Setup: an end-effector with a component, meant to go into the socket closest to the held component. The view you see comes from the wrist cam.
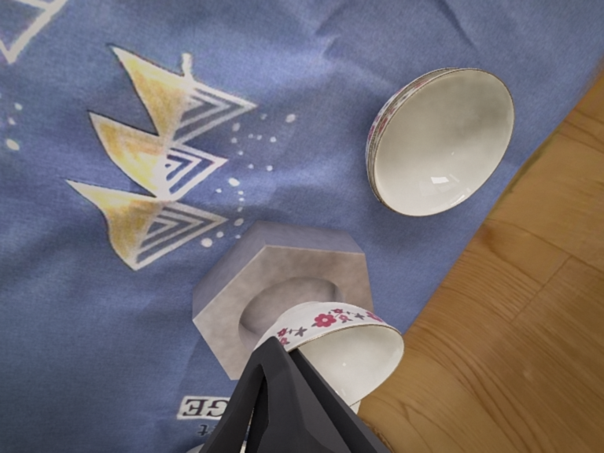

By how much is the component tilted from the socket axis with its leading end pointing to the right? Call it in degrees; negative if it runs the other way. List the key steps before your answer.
Leading end at (302, 323)
30 mm back along its center line: (321, 368)
If it were straight, that would be at (318, 365)
The difference has a component of 1.2 px to the right
At about 1.9 px/mm, that's 1.2 / 1.9 = 0.6 mm
Its rear end leans asin(0.6 / 30) = 1° that way, so its leading end points to the left
Answer: -1
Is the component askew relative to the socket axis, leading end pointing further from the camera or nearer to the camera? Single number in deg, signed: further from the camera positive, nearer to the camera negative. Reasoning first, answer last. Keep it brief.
If it were straight, the component would be seen about 49° from end-on
It's seen about 57° from end-on
Its rear end leans 57 - 49 = 8° further from the camera, so its leading end points nearer to the camera
Answer: -8
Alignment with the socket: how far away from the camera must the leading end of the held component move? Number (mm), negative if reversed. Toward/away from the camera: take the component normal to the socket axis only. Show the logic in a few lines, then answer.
Leading end at (302, 323), socket at (294, 320)
Gap along the axis ≈ 33.4 mm
Pushed straight in, it lands at (289, 287)
Its miss has a component of 32.4 px nearer to the camera
Scale that way ≈ 1.0 px/mm
Offset = 32.4 / 1.0 = 32.4 mm
Answer: 32.4
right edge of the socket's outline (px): (345, 300)
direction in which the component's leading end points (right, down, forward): [-0.33, -0.58, 0.74]
